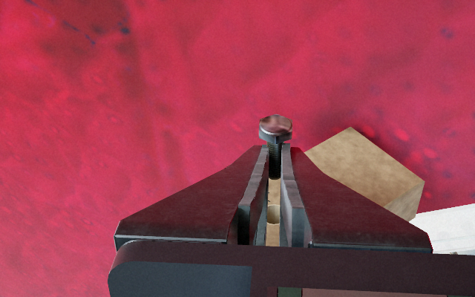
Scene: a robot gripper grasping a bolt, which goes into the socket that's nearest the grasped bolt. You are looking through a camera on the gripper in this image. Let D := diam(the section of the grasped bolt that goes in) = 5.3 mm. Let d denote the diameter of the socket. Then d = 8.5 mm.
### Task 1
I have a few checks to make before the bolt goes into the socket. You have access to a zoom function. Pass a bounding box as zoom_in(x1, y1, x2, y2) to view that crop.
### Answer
zoom_in(210, 100, 380, 270)
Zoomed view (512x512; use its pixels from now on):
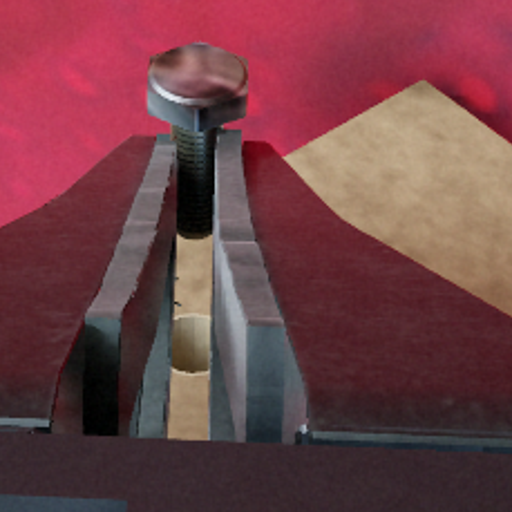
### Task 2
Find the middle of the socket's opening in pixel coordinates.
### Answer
(192, 344)
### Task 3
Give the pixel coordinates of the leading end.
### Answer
(194, 226)
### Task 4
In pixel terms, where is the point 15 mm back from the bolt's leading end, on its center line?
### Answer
(197, 114)
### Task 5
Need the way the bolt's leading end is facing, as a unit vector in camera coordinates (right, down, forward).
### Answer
[0.02, 0.78, 0.63]
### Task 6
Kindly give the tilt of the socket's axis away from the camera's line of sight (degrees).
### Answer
40
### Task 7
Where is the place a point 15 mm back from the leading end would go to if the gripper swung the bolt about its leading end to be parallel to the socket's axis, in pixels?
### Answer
(195, 121)
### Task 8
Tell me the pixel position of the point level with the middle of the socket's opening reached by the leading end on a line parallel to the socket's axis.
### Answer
(193, 361)
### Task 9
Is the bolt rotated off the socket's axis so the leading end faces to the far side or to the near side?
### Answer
near side
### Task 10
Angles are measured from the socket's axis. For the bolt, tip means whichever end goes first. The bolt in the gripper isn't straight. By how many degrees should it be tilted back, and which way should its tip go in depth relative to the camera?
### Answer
4°, tip away from the camera
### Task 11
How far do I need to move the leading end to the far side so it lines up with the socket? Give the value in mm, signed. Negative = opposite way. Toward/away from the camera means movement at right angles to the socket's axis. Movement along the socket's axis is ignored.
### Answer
2.5
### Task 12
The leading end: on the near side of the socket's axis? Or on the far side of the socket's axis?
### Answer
near side
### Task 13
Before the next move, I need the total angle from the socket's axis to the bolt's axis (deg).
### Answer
4
